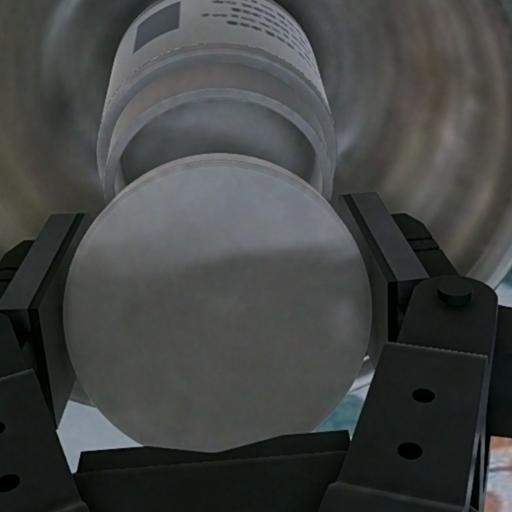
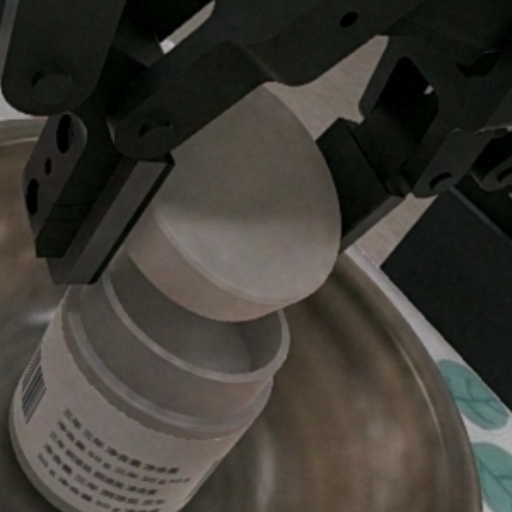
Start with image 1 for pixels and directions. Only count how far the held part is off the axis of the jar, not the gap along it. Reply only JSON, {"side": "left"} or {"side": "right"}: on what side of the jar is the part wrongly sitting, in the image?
{"side": "left"}
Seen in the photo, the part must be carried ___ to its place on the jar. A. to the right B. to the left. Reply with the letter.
A
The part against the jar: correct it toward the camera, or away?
toward the camera
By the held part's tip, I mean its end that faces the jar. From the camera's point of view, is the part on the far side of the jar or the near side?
The far side
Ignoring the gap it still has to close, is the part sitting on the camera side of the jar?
No
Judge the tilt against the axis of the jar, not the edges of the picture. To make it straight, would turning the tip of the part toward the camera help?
Yes
